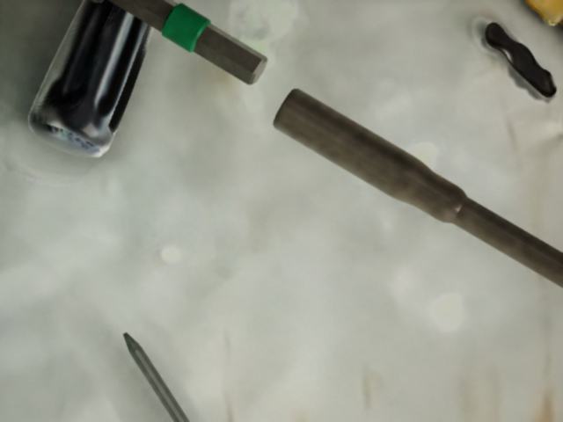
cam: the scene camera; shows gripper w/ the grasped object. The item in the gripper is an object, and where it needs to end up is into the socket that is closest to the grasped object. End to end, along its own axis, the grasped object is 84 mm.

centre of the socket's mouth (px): [284, 107]
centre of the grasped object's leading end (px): [260, 72]
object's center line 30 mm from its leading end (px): [166, 15]
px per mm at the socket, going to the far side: 0.6
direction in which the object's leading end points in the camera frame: [0.85, 0.52, -0.12]
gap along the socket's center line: 10.8 mm
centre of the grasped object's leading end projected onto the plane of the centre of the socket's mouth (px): [294, 92]
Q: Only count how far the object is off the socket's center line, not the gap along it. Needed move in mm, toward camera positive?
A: 2.9 mm
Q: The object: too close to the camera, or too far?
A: Too far
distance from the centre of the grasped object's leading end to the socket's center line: 5.6 mm
